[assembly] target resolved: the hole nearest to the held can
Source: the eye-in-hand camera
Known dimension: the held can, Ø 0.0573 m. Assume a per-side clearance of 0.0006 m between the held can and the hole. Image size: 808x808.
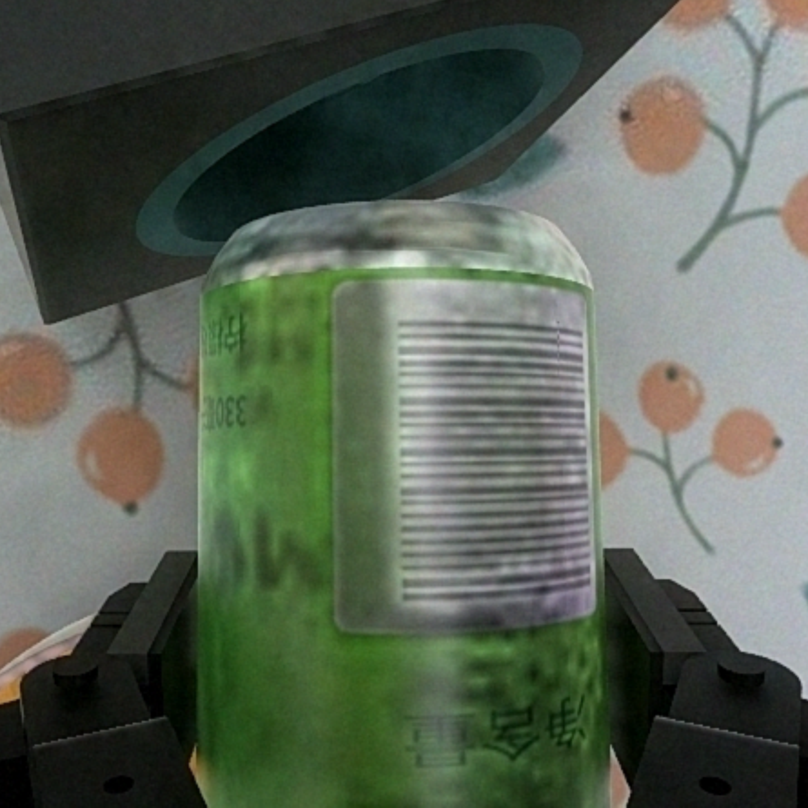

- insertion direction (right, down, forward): [-0.37, -0.92, 0.12]
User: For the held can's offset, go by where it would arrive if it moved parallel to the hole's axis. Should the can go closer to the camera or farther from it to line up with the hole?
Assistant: Closer
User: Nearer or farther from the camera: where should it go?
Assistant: nearer
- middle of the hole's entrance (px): [360, 157]
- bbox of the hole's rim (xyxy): [173, 48, 545, 241]
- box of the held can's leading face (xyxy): [226, 197, 565, 270]
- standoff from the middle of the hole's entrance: 13 mm
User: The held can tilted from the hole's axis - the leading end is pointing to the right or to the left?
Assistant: right
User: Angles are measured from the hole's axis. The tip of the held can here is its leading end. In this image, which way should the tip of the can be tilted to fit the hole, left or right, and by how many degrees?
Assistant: Left, 21 degrees
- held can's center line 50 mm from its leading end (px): [398, 581]
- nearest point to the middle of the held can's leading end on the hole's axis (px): [393, 236]
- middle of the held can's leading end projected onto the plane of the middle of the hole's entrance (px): [361, 161]
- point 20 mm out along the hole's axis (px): [411, 280]
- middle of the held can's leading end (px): [394, 240]
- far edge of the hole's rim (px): [378, 200]
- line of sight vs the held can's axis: 78°
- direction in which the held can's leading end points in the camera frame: [-0.01, -0.99, 0.11]
